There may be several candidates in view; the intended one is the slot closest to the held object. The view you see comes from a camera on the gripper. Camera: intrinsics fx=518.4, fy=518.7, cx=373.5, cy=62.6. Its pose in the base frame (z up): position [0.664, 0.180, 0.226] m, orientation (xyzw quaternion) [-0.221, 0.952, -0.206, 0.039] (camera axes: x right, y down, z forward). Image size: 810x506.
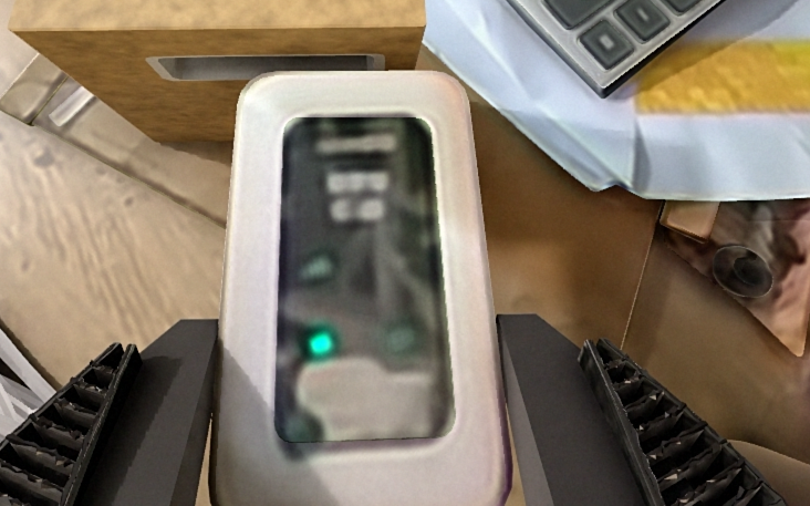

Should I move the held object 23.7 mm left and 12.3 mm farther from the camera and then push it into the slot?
Yes. It's already straight, so go ahead.
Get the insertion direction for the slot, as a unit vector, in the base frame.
[0.46, -0.89, 0.00]
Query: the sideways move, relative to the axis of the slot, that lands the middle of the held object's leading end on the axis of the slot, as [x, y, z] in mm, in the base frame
[22.0, 11.5, -9.8]
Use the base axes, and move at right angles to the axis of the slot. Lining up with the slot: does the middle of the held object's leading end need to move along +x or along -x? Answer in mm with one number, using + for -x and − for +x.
-22.0
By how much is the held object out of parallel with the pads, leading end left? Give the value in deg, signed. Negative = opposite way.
+1
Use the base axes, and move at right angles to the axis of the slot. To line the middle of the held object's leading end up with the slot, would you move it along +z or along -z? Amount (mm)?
9.8 mm -z
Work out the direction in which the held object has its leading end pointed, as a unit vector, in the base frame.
[0.47, -0.88, 0.03]
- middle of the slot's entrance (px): (270, 67)
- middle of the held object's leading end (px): (353, 76)
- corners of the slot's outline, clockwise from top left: (155, 57), (375, 54), (373, 76), (174, 79)
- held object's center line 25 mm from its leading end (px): (355, 166)
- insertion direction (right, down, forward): [-0.03, -0.91, 0.41]
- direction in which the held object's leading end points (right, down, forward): [-0.03, -0.92, 0.38]
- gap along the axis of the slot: 7.5 mm
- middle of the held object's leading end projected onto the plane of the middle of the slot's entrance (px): (353, 51)
